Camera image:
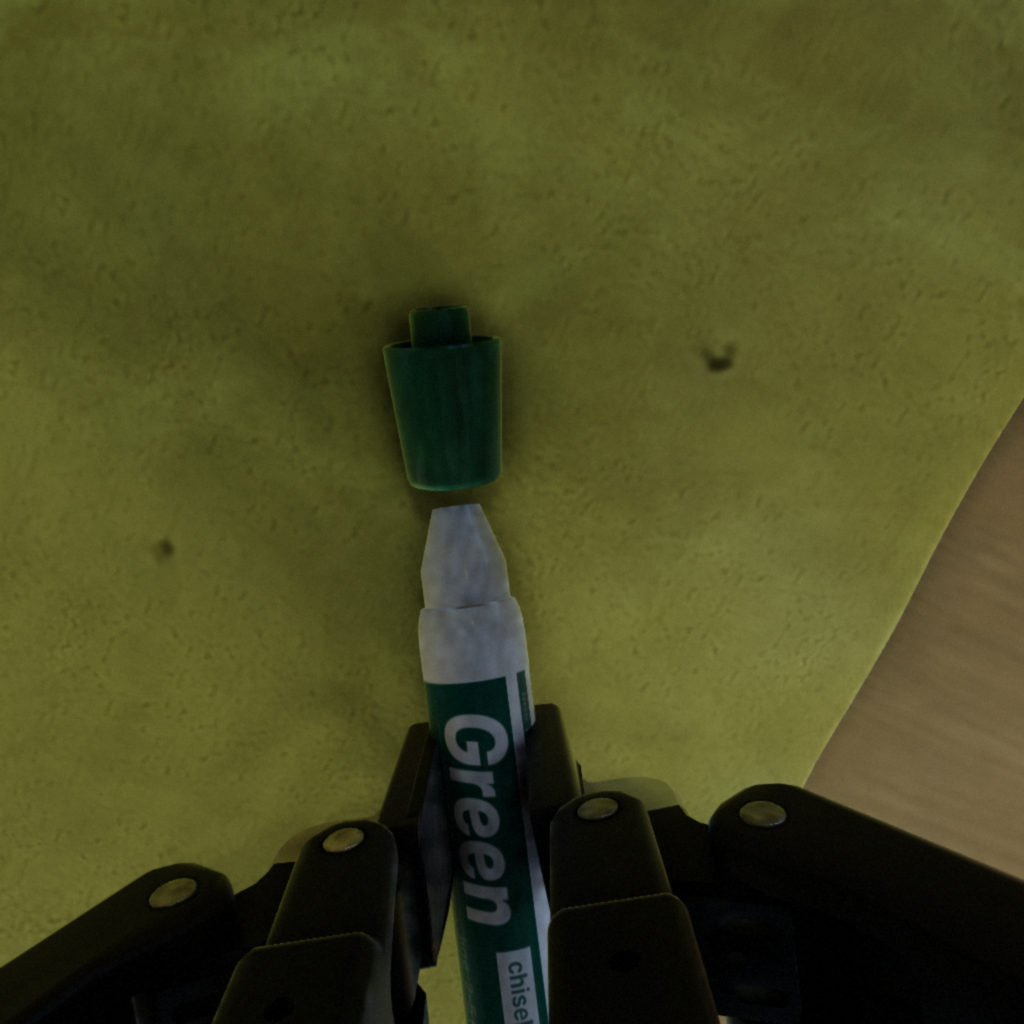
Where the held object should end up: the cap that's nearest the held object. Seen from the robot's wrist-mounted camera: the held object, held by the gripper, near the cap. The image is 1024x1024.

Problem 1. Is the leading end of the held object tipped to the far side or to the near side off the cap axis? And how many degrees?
20° to the far side
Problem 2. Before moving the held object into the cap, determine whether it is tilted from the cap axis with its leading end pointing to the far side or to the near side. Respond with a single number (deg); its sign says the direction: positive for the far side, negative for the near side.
20
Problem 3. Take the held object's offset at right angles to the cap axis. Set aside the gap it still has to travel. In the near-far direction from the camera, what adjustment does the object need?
Move it farther from the camera.
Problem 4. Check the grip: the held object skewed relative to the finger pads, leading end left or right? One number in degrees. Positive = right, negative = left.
0
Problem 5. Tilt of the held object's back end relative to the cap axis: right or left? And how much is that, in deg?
1° right
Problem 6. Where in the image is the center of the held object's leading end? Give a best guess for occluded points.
[456, 506]
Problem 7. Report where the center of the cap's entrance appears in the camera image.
[455, 477]
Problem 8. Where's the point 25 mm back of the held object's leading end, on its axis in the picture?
[474, 654]
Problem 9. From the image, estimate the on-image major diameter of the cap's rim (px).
86
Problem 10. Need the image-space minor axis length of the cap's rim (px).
22
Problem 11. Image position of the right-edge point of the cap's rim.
[498, 473]
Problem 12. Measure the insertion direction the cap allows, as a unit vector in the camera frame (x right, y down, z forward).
[-0.07, -0.95, -0.31]
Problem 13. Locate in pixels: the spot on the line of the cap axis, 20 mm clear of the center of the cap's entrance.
[465, 585]
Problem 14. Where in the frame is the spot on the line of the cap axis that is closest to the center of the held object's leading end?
[457, 501]
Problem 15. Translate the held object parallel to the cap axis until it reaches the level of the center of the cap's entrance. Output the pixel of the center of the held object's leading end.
[453, 482]
